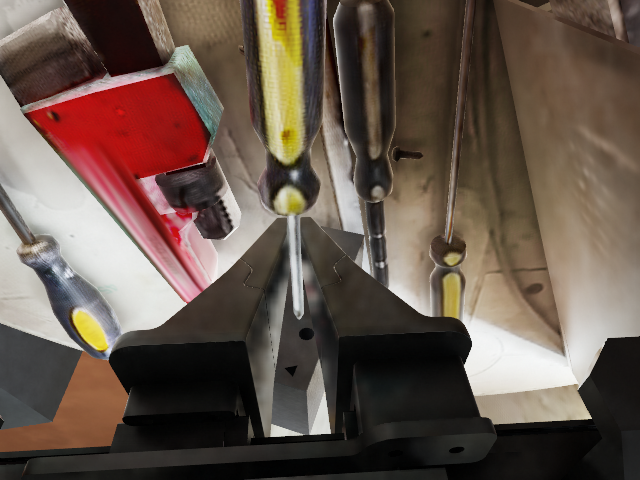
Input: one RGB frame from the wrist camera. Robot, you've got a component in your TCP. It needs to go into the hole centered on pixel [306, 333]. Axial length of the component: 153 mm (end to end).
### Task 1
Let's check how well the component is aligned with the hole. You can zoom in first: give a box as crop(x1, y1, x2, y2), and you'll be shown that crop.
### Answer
crop(250, 270, 350, 370)
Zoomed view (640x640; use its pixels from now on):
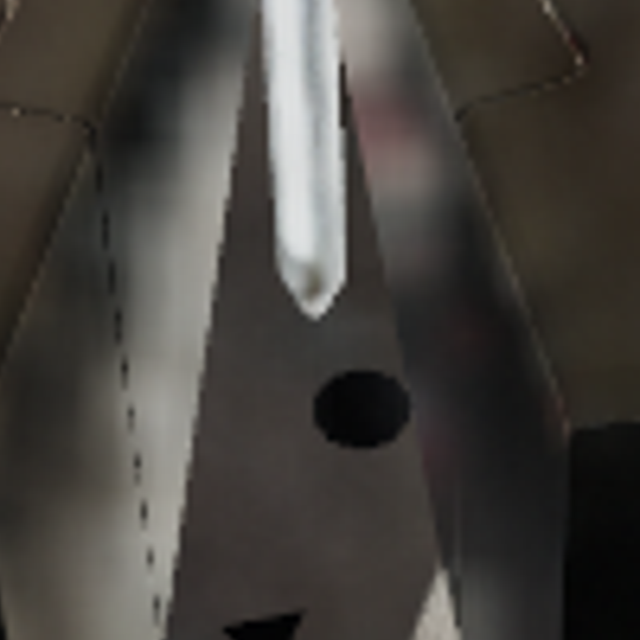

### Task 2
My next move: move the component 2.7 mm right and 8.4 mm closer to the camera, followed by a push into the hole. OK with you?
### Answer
Yes. It's already straight, so go ahead.
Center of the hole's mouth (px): (362, 408)
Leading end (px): (314, 306)
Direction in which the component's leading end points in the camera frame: [-0.02, 0.73, 0.69]
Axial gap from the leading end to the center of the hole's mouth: 0.1 mm
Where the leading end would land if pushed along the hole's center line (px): (314, 307)
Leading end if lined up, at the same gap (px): (361, 407)
